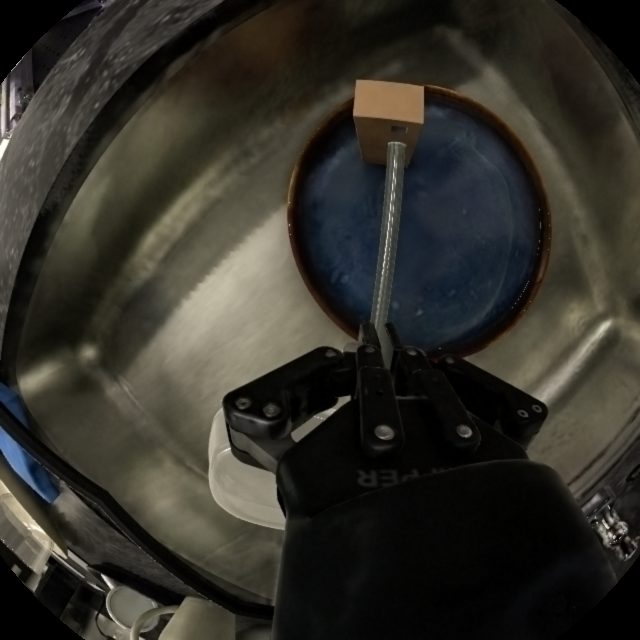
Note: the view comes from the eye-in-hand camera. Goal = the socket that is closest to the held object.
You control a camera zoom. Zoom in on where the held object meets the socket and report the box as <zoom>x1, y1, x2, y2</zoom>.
<zoom>350, 110, 450, 210</zoom>
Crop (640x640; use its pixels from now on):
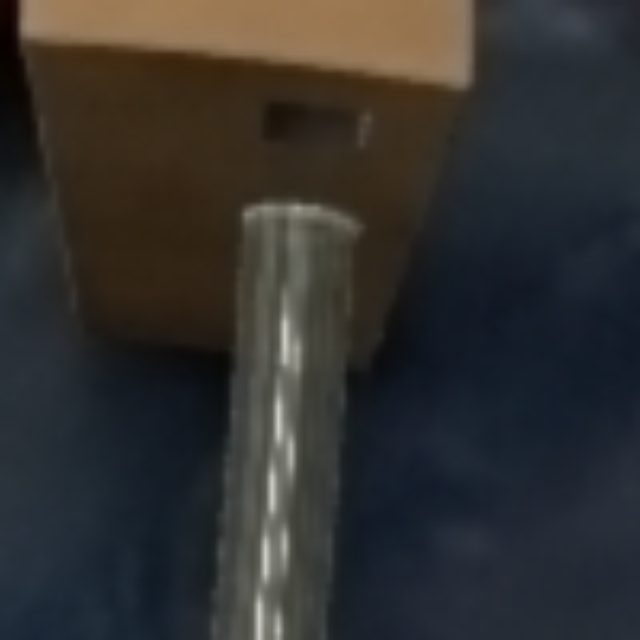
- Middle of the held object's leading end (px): x=298, y=220
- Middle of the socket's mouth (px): x=299, y=220
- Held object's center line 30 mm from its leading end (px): x=276, y=537
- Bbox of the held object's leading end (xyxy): [243, 203, 353, 237]
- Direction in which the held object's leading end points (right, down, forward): [0.07, -0.94, -0.34]
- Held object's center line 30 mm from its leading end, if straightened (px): x=272, y=532
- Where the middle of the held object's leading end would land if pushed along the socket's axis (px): x=300, y=193
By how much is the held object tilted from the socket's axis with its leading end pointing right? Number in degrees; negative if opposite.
-1
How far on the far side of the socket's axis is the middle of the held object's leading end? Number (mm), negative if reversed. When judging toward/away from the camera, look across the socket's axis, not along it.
-6.6
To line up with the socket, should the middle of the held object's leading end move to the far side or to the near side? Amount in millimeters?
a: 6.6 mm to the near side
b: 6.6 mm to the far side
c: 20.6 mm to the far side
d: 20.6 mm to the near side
b
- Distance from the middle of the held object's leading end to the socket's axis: 6.6 mm
